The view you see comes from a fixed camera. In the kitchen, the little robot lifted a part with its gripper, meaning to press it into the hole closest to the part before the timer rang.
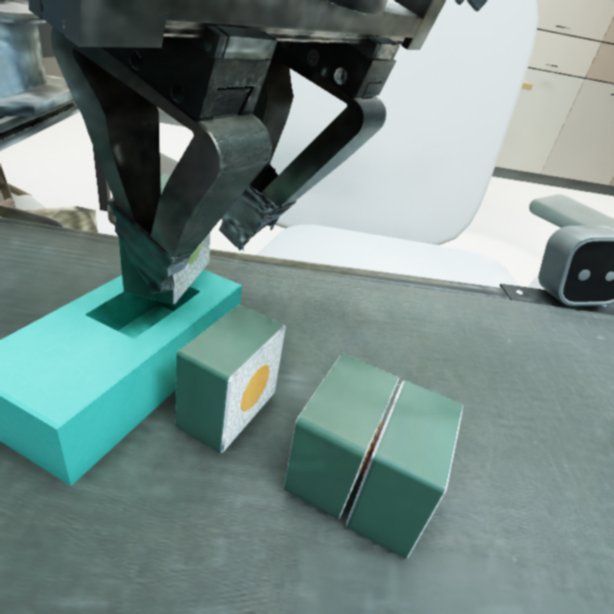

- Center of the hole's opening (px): [146, 302]
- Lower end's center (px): [169, 277]
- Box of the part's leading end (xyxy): [122, 252, 209, 306]
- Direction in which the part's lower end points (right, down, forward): [-0.17, 0.81, 0.56]
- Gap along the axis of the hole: 5.0 mm
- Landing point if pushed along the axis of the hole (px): [169, 286]
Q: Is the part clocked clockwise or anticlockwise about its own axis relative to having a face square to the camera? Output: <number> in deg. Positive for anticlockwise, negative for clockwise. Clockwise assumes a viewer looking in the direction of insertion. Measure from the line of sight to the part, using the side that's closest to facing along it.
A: -25.4
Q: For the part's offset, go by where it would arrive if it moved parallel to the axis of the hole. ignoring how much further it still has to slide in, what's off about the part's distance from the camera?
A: it's too far
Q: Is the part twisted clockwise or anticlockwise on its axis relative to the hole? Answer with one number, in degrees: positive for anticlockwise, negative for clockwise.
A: 14.5
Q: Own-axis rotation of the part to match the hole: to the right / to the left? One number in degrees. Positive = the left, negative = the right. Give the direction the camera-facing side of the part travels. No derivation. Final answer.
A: 14.5
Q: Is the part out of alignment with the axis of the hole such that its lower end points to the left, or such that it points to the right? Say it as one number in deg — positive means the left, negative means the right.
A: 0.5
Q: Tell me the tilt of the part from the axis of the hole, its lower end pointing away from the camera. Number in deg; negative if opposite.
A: -0.2
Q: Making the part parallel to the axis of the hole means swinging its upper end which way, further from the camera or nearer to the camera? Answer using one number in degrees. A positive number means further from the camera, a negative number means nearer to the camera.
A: -0.2
